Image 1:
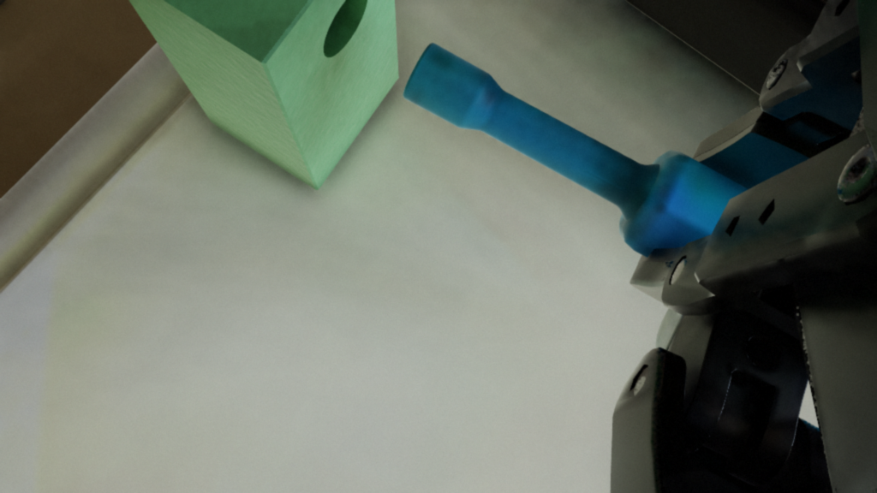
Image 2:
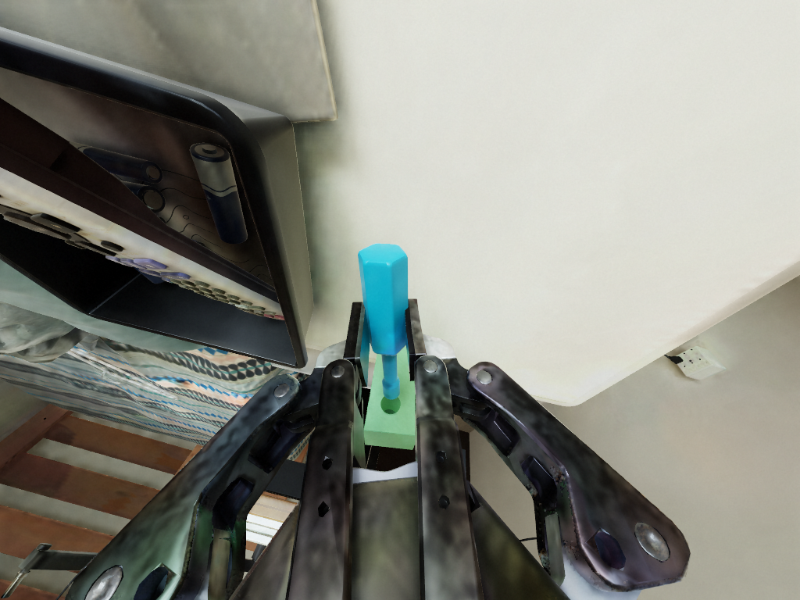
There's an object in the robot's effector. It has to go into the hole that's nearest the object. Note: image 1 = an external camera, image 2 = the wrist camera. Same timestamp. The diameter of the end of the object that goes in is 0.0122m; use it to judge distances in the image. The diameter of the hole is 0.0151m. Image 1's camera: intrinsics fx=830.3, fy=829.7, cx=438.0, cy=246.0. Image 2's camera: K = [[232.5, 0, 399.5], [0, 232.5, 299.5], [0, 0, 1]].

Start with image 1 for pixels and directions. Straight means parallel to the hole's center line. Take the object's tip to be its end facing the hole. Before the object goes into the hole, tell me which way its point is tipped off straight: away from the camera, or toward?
Toward
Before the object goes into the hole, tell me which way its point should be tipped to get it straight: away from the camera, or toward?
Away
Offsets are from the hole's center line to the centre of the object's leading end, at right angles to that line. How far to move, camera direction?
1.6 mm toward the camera.
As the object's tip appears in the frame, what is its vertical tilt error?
Tip tilted down
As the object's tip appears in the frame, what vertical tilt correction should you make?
Tip tilted up
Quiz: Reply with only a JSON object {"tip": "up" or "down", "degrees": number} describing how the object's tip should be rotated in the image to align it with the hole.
{"tip": "up", "degrees": 3}
